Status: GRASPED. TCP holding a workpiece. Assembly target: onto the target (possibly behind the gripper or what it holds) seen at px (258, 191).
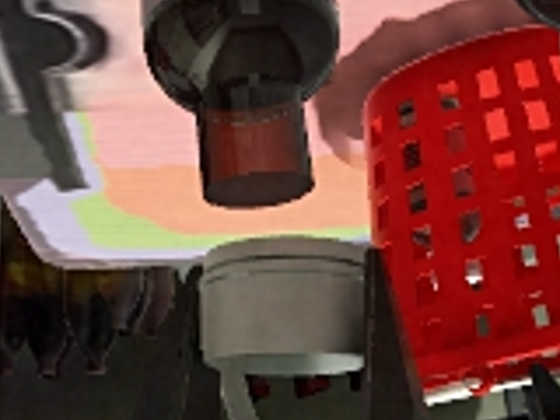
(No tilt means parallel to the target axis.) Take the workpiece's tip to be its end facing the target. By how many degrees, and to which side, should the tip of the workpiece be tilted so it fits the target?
7° to the left

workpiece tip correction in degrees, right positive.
-7

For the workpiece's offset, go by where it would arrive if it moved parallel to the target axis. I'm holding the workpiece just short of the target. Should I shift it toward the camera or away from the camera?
I should shift it away from the camera.

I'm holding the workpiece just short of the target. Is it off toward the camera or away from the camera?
It's off toward the camera.

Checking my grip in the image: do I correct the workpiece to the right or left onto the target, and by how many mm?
Left, 4 mm

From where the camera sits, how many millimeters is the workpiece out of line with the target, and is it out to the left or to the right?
4 mm, to the right
